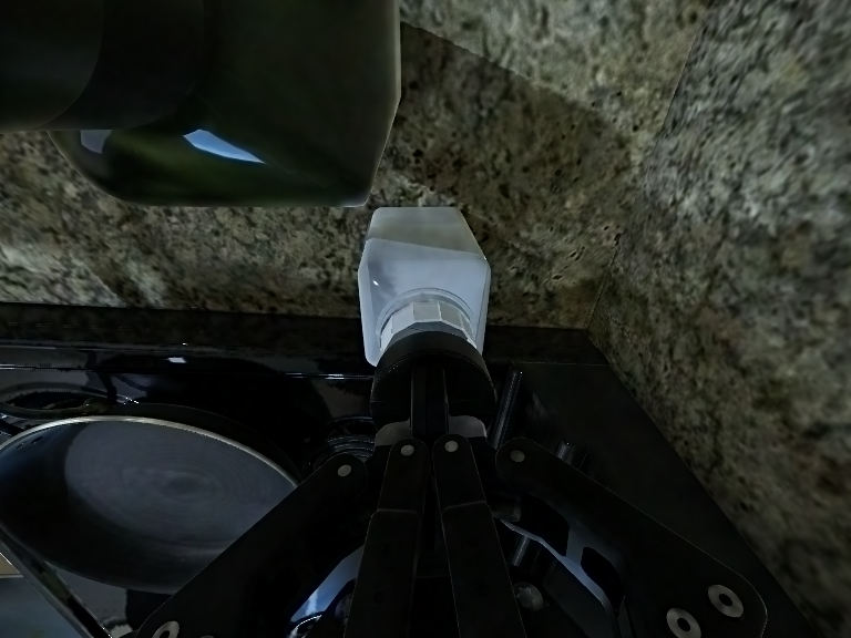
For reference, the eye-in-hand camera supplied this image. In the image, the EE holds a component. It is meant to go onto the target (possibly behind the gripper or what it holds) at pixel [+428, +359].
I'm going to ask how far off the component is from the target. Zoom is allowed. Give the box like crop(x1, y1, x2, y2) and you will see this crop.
crop(340, 280, 500, 440)
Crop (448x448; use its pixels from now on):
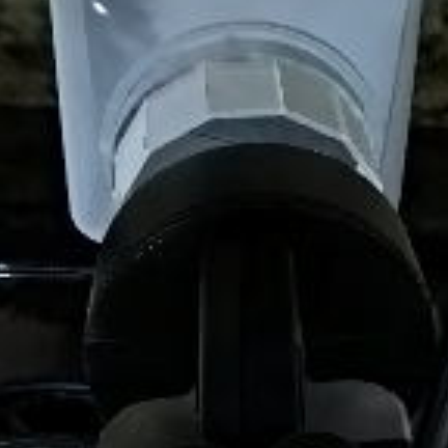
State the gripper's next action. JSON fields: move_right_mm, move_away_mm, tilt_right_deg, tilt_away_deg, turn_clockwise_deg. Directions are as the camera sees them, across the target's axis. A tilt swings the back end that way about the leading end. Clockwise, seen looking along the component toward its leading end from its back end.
{"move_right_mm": 0.1, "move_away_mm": -5.0, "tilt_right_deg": 0, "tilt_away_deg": 7, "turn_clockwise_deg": 0}
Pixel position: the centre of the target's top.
(249, 223)
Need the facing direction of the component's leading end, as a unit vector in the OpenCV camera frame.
[-0.04, -0.42, 0.91]
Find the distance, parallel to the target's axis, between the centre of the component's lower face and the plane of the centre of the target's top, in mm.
10 mm
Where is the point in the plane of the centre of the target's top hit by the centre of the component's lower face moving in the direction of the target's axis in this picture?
(250, 245)
